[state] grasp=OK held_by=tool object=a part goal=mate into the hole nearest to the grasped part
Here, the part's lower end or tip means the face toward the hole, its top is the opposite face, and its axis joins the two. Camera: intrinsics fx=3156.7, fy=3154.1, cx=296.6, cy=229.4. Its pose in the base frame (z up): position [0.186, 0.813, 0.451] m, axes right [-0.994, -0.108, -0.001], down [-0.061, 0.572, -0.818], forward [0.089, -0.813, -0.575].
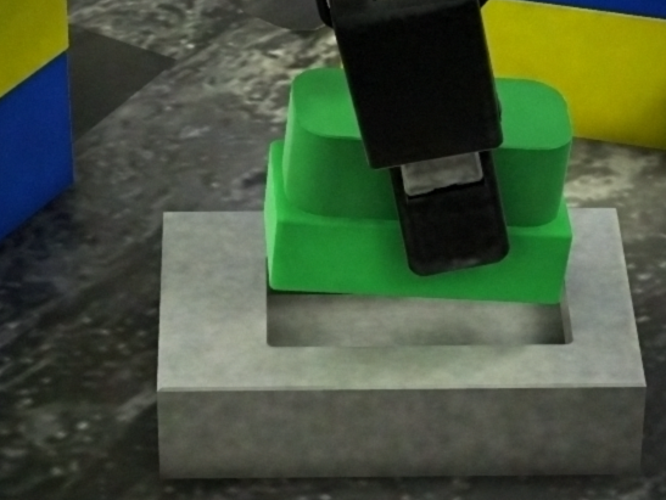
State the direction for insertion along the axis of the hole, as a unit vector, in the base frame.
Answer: [0.00, 0.00, -1.00]

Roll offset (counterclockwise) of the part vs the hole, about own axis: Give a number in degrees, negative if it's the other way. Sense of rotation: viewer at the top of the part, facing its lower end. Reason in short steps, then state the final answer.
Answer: Across its lower end, its midline runs from (266, 248) to (552, 263)
Matched to the hole, that would run from (266, 245) to (552, 266)
So it's rolled about 2° counterclockwise
Final answer: 2

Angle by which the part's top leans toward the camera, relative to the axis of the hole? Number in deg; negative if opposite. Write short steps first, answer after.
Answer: If it were straight, the part would be seen about 54° from end-on
It's seen about 56° from end-on
Its top leans 56 - 54 = 2° away from the camera, so its lower end points toward the camera
Final answer: -2

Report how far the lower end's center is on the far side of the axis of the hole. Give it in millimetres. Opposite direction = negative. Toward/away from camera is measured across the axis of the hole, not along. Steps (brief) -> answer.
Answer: Lower end at (410, 255), hole at (416, 298)
Gap along the axis ≈ 12.5 mm
Pushed straight in, it lands at (408, 301)
Its miss has a component of 3.8 px toward the camera
Scale that way ≈ 2.68 px/mm
Offset = 3.8 / 2.68 = 1.4 mm
Final answer: -1.4

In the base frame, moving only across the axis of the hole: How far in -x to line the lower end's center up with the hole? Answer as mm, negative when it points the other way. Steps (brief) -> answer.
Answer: Move right ≈ 1.7 mm, along [-1.00, -0.06, 0.00]
Move away from the camera ≈ 1.4 mm, along [0.06, -1.00, 0.00]
x: 1.7 × -1.0 + 1.4 × 0.06 = -1.6 mm
Final answer: 1.6

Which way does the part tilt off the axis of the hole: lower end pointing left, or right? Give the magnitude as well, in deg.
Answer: Left, 6 degrees

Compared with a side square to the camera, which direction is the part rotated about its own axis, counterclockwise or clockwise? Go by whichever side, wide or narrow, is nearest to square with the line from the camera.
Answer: Counterclockwise
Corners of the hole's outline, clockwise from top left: (265, 254), (560, 251), (573, 344), (266, 347)
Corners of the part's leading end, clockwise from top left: (263, 208), (543, 223), (560, 305), (269, 290)
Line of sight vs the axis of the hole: 54 degrees
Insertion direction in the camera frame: [0.00, 0.82, 0.58]
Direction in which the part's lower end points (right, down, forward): [-0.10, 0.82, 0.56]
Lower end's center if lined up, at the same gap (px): (417, 252)
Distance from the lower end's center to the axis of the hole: 2.2 mm
